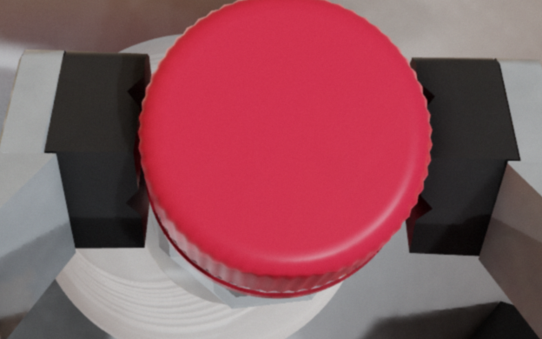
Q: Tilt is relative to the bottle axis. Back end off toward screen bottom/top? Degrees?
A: Toward screen top, 10.8°
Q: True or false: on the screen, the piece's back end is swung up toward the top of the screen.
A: True
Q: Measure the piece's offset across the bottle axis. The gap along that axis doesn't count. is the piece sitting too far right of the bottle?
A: yes
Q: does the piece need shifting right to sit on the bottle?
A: no
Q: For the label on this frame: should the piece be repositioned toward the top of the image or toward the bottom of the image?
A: Bottom
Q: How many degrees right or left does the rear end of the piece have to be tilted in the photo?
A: 7.5° right.
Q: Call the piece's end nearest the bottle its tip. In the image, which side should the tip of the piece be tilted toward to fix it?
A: Left
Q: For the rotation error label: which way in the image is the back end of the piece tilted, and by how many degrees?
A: Left, 7.5°
